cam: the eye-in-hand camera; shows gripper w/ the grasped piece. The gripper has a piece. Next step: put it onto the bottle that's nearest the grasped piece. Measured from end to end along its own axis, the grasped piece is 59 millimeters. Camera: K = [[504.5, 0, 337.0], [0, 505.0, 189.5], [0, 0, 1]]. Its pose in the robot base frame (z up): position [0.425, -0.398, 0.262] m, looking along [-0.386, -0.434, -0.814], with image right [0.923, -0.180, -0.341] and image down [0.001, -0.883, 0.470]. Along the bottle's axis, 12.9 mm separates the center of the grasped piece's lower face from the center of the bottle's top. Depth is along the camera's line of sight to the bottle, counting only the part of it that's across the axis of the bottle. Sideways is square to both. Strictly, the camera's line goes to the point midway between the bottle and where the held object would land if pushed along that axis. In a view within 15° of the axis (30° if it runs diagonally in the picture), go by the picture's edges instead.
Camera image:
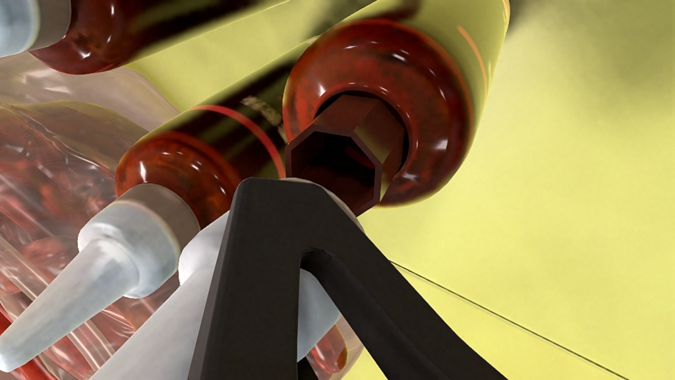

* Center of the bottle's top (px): (331,174)
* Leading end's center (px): (309,242)
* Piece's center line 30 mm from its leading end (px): (198,342)
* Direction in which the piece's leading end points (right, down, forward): [0.51, -0.41, 0.76]
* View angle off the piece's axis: 47°
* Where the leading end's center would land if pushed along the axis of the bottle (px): (332,209)
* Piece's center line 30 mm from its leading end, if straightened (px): (229,358)
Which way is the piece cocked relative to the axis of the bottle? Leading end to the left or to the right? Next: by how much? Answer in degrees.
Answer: Right, 10°
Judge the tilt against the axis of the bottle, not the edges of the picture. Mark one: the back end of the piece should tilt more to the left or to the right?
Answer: right
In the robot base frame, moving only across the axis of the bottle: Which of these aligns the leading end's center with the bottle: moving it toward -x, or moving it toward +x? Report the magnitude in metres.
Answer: +x, 0.0015 m
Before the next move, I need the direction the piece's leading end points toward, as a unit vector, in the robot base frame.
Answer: [0.17, -0.06, -0.98]
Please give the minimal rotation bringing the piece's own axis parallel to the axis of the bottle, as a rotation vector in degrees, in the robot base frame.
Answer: [3, 10, 0]
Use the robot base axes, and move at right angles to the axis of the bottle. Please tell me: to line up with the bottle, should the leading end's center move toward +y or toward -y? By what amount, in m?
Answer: +y, 0.0083 m
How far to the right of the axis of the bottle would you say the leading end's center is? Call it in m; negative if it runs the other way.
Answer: 0.0045
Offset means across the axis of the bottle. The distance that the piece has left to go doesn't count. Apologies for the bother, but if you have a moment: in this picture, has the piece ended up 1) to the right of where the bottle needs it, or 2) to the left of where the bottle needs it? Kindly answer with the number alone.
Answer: 1
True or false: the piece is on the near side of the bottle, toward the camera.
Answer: False
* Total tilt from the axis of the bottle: 11°
